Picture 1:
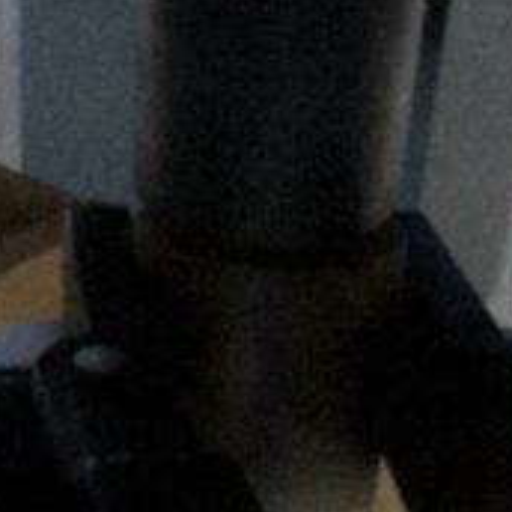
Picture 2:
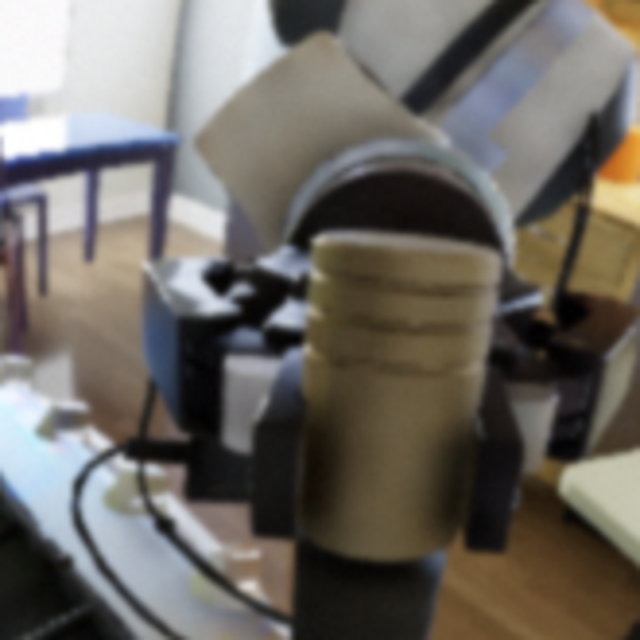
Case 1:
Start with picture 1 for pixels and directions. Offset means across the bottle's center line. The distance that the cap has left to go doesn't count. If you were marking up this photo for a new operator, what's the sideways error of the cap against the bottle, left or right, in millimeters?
Right, 1.0 mm

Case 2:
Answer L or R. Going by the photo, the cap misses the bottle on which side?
R

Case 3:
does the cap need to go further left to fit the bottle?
yes

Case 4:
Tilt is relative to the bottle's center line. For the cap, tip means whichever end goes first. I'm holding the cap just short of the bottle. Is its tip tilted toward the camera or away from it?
Away from the camera.

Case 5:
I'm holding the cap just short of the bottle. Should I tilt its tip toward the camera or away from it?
Toward the camera.

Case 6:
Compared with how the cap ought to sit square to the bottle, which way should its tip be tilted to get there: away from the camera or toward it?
Toward it
